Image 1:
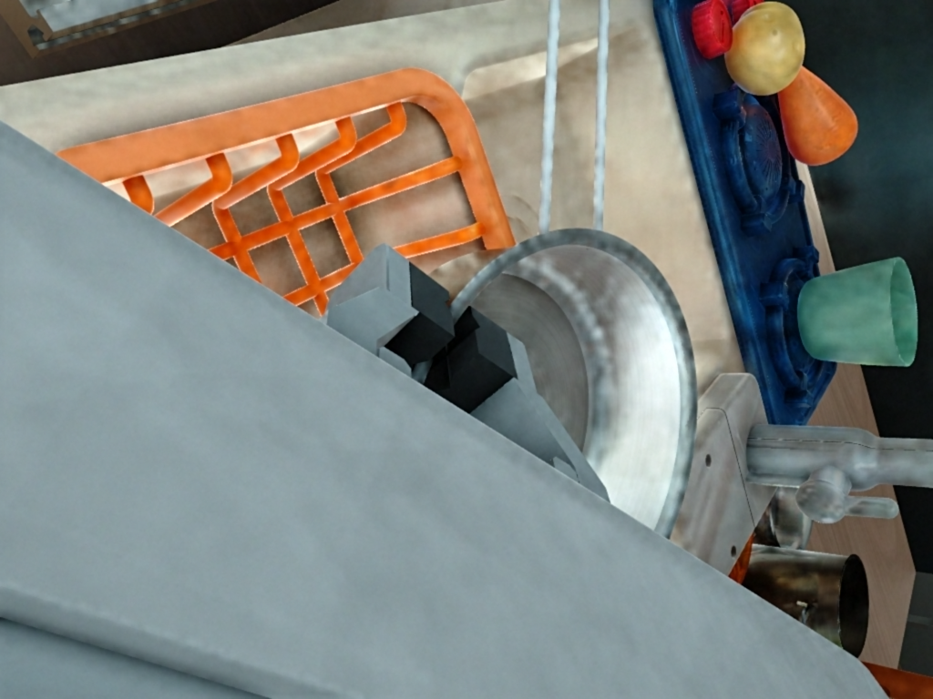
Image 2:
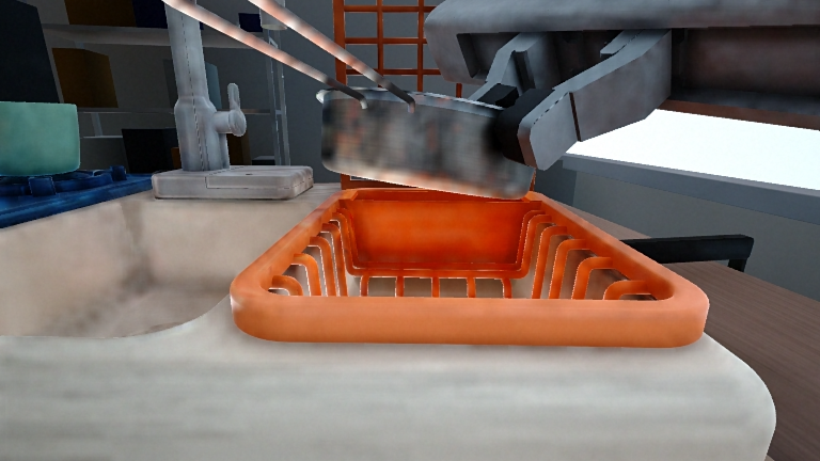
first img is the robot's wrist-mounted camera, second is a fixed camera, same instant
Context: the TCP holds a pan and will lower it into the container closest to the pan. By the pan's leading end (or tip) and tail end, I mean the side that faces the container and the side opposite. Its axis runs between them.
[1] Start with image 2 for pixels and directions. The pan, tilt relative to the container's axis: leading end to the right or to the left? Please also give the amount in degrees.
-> Left, 8 degrees
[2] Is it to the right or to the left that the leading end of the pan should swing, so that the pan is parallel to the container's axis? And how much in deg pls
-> Right, 8 degrees
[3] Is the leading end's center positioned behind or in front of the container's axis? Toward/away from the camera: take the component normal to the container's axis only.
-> Behind
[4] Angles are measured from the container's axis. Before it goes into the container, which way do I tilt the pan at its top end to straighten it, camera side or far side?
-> Camera side
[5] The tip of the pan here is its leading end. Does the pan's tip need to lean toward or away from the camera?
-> It needs to lean away from the camera.
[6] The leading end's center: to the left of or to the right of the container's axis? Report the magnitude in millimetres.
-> Left, 10.0 mm
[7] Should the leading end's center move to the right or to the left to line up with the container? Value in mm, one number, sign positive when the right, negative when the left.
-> 10.0
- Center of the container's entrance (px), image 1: (410, 419)
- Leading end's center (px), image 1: (485, 430)
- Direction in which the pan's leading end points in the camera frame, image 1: [-0.65, -0.12, 0.75]
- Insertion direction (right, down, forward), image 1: [-0.71, 0.06, 0.70]
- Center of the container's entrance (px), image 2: (444, 220)
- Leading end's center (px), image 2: (422, 184)
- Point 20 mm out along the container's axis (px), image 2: (446, 173)
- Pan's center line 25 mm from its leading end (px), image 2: (431, 126)
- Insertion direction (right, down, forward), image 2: [-0.01, 0.96, 0.28]
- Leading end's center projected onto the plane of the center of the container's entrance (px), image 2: (422, 215)
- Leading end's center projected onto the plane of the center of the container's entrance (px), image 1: (446, 429)
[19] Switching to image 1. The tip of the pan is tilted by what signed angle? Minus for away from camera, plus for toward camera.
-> -3°
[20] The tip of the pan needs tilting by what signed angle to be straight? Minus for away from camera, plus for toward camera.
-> +3°
